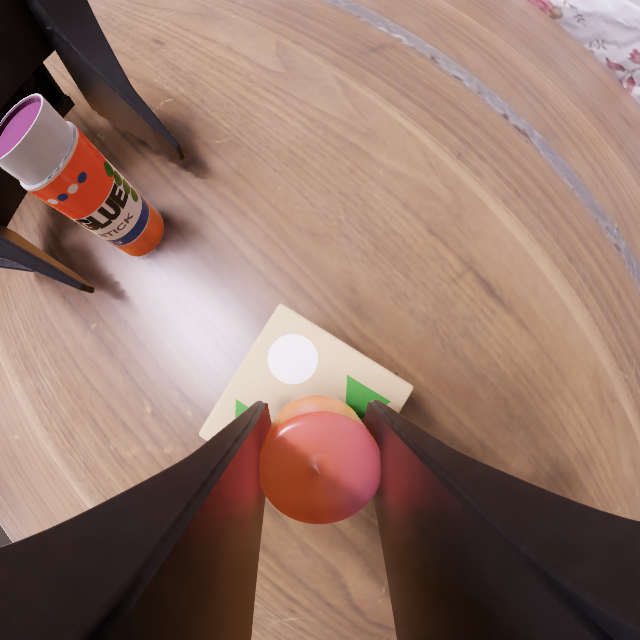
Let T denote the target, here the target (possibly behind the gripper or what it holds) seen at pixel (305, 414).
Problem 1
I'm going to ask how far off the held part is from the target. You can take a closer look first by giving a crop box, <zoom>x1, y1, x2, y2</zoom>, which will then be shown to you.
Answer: <zoom>130, 250, 520, 640</zoom>
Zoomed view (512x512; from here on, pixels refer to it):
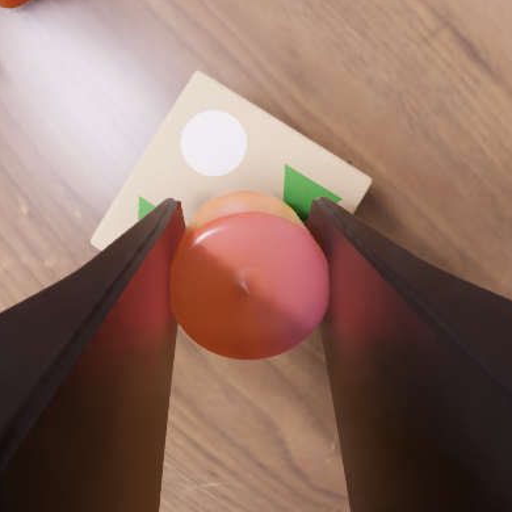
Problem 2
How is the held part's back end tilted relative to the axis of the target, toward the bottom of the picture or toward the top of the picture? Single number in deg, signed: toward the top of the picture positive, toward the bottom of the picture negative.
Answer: -1
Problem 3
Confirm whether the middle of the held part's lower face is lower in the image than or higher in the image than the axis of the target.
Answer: lower
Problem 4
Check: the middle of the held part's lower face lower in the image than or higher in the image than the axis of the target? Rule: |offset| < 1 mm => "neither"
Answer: lower
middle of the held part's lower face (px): (245, 251)
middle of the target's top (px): (230, 216)
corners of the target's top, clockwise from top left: (196, 66), (376, 179), (263, 349), (86, 243)
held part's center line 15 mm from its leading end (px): (248, 273)
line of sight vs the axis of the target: 10 degrees
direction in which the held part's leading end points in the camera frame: [-0.04, 0.09, 1.00]
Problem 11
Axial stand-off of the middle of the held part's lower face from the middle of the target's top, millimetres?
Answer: Unclear when looking along the axis: roughly 0 to 7 mm. A look from the side would help.
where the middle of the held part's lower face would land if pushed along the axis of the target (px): (244, 246)
